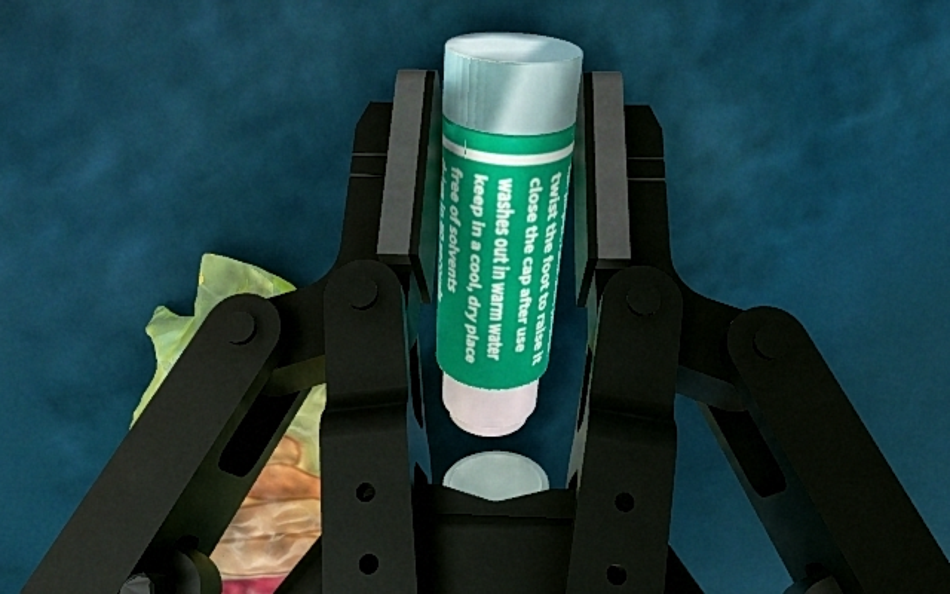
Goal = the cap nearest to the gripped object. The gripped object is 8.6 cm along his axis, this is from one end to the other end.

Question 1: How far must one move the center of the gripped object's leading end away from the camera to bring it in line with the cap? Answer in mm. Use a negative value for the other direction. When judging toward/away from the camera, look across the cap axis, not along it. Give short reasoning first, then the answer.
Leading end at [488, 411], cap at [495, 481]
Gap along the axis ≈ 19.2 mm
Pushed straight in, it lands at [489, 476]
Its miss has a component of 5.9 px away from the camera
Scale that way ≈ 2.51 px/mm
Offset = 5.9 / 2.51 = 2.4 mm
So: -2.4
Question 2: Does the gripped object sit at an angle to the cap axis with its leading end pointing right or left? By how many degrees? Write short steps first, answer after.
Leading end at [488, 411]
50 mm back along its center line: [501, 223]
If it were straight, that would be at [484, 214]
The difference has a component of 17.2 px right
At about 4.71 px/mm, that's 17.2 / 4.71 = 3.7 mm
Its back end leans asin(3.7 / 50) = 4° that way, so its leading end points left
So: 4 degrees left
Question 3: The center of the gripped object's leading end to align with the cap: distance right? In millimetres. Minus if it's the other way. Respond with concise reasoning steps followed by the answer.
Leading end at [488, 411], cap at [495, 481]
Gap along the axis ≈ 19.2 mm
Pushed straight in, it lands at [489, 476]
Its miss has a component of 5.7 px left
Scale that way ≈ 3.98 px/mm
Offset = 5.7 / 3.98 = 1.4 mm
So: 1.4
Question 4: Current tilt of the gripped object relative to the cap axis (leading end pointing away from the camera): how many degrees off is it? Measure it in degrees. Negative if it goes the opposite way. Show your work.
If it were straight, the gripped object would be seen about 57° from end-on
It's seen about 51° from end-on
Its back end leans 57 - 51 = 6° towards the camera, so its leading end points away from the camera
So: 6
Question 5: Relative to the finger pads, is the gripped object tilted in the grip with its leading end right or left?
Left
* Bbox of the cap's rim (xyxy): [450, 454, 540, 512]
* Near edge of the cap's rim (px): [496, 512]
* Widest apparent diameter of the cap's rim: 91 px
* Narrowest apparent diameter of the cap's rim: 57 px
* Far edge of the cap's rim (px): [494, 454]
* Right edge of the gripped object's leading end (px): [527, 413]
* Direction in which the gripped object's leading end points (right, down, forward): [-0.05, 0.86, 0.50]
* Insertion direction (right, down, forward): [0.03, 0.91, 0.41]
